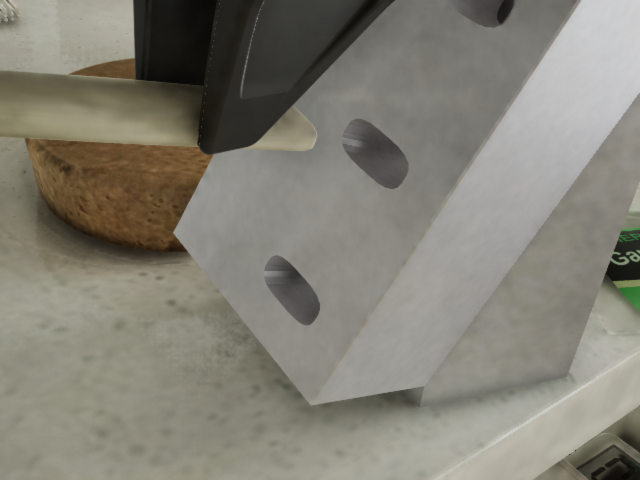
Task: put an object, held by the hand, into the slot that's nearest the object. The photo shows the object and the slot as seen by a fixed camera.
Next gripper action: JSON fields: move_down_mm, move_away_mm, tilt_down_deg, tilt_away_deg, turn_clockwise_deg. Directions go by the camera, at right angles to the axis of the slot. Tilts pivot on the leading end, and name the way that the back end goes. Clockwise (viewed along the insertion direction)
{"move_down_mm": 3.2, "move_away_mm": -0.2, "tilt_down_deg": -6, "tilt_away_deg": -3, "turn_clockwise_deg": 0}
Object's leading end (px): x=297, y=121
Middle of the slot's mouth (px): x=374, y=153
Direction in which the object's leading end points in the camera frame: [0.71, -0.05, 0.70]
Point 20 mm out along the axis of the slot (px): x=317, y=141
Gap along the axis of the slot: 27 mm
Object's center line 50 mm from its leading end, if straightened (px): x=87, y=75
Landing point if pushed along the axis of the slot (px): x=376, y=139
